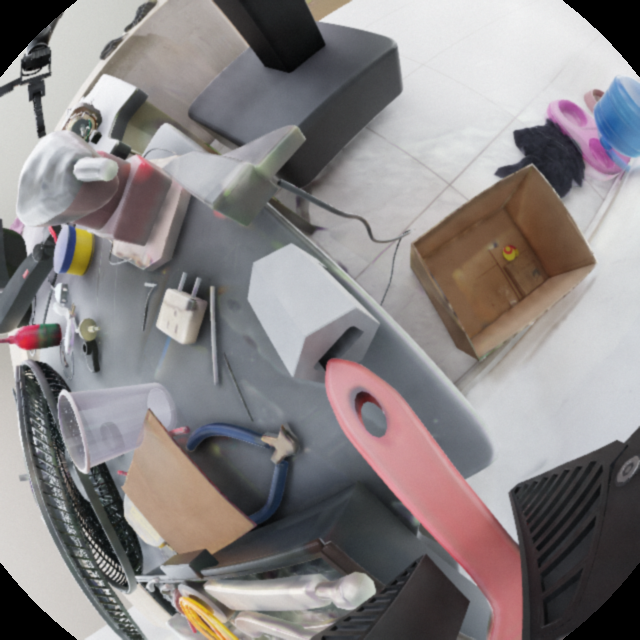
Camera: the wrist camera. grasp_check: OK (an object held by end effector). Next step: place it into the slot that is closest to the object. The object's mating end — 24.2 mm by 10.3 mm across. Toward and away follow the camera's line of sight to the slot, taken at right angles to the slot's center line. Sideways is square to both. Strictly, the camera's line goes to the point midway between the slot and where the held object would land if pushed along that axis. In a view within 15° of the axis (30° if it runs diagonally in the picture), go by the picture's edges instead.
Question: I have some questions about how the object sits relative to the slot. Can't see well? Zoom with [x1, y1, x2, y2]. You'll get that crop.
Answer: [200, 280, 500, 580]
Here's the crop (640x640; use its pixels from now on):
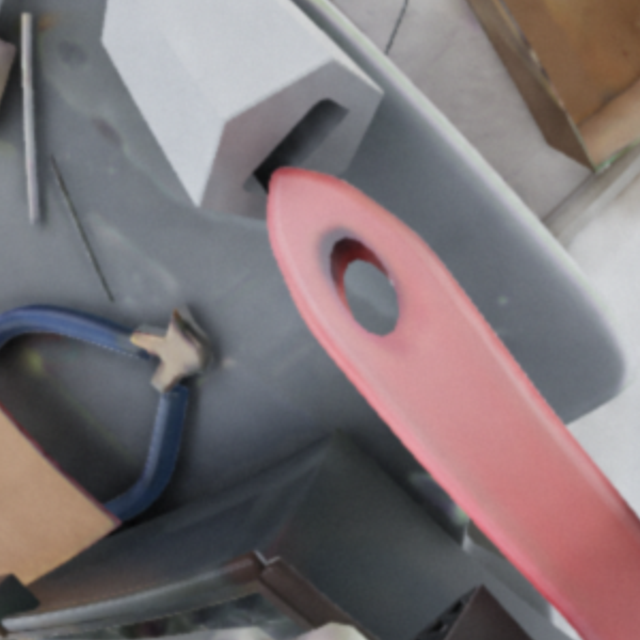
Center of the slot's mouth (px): (295, 149)
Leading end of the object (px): (281, 178)
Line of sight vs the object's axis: 56°
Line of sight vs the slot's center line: 59°
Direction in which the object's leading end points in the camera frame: [-0.49, -0.56, 0.67]
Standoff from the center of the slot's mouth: 3.2 mm
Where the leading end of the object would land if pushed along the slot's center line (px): (273, 167)
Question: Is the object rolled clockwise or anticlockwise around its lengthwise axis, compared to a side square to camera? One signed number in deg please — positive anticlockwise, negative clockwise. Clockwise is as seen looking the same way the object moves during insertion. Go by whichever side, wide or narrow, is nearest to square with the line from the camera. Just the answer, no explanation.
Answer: -4
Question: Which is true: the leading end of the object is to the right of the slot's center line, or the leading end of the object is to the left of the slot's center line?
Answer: Left
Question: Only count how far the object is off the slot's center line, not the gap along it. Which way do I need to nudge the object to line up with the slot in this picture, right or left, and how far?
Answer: Right, 5.6 mm
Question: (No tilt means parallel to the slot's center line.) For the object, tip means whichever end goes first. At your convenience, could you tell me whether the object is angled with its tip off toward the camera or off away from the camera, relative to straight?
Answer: Away
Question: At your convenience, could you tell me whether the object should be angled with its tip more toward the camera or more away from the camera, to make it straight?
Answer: Toward
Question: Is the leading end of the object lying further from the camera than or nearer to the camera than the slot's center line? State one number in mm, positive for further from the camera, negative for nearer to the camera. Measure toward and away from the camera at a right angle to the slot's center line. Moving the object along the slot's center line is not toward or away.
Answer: 0.3
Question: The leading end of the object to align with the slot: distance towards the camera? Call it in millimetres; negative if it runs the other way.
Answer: 0.3
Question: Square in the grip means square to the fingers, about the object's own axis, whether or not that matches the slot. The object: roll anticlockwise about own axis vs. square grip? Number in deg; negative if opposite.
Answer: -22
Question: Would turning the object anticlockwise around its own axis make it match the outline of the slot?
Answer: Yes
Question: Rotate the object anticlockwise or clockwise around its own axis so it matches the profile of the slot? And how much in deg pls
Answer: 23° anticlockwise
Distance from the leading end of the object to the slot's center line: 5.6 mm
